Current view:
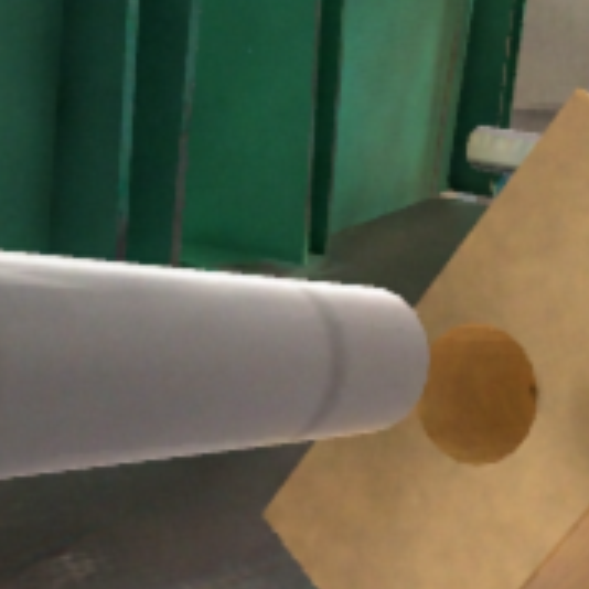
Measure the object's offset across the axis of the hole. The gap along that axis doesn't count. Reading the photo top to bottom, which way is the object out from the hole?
Toward the top
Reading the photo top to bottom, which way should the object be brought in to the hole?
Toward the bottom
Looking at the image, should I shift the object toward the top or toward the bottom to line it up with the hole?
Shift it toward the bottom of the image.
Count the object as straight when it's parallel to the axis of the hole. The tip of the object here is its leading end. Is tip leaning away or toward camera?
away
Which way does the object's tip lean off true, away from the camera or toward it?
Away
